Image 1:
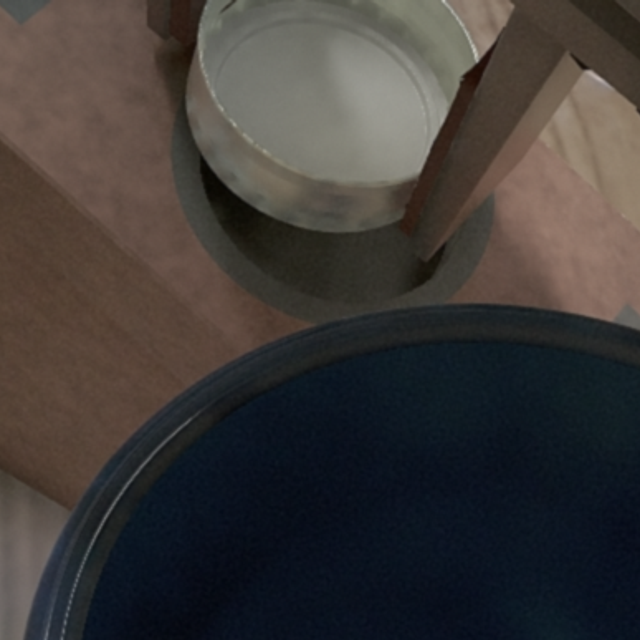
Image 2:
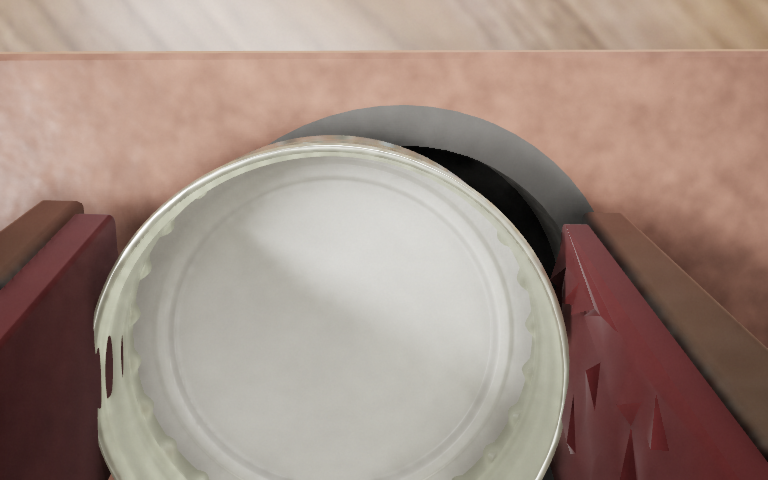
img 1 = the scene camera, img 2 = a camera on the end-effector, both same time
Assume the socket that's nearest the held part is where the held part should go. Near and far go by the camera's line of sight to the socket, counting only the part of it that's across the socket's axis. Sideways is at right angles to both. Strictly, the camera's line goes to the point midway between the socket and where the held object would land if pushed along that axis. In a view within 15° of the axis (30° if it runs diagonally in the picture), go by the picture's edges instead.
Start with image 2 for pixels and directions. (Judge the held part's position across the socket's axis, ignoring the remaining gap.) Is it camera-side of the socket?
Yes.

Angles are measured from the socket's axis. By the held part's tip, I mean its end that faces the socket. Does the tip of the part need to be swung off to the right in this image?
No.

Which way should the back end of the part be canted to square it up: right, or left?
It should be canted right.

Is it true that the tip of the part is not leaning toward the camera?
Yes

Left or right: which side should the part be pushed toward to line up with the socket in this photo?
right
